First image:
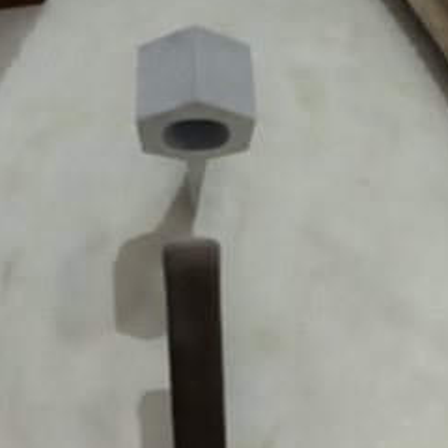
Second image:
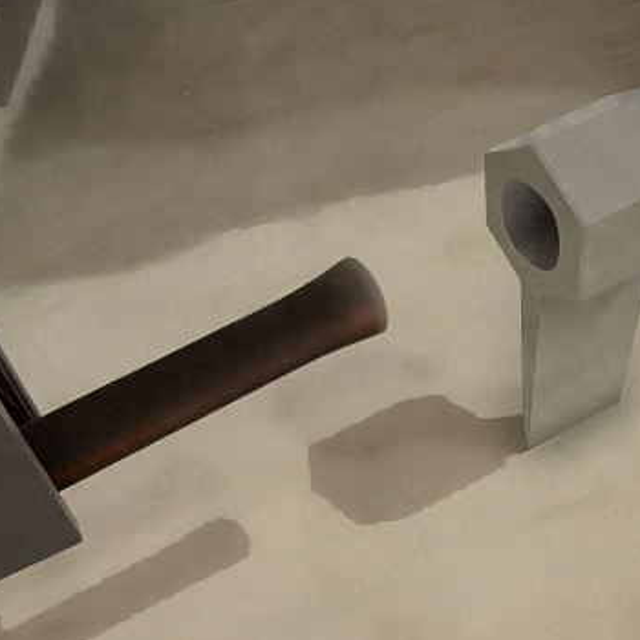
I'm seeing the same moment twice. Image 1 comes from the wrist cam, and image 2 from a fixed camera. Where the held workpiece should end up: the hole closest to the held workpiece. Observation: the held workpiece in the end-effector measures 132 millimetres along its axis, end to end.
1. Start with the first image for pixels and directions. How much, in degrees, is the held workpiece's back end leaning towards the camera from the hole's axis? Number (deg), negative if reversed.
-1

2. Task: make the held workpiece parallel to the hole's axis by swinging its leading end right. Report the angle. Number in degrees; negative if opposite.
1

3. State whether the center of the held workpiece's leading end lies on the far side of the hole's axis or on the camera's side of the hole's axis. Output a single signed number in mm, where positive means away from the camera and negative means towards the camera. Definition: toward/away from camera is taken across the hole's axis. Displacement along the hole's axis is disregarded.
-0.1

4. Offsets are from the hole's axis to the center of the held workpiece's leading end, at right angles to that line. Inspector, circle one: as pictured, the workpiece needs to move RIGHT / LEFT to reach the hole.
Right

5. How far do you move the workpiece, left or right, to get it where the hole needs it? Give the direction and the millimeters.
1.6 mm right

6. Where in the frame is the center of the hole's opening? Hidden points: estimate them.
(196, 135)

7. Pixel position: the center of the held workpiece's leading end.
(190, 242)

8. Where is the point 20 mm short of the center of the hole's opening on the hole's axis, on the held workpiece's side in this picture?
(198, 218)

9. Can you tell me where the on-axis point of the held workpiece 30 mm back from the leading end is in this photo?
(197, 392)

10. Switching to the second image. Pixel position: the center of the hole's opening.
(529, 225)

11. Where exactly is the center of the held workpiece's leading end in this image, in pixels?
(372, 291)

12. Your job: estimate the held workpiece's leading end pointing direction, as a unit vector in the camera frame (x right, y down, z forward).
[0.88, -0.46, 0.16]

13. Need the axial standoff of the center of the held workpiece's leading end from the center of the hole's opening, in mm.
25.2 mm

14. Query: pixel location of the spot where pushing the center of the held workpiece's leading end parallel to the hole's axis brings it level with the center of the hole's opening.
(522, 219)

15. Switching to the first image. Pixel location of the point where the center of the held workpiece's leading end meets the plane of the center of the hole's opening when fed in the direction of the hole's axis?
(188, 135)

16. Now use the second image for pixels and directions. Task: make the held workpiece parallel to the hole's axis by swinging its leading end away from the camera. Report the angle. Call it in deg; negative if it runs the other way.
0
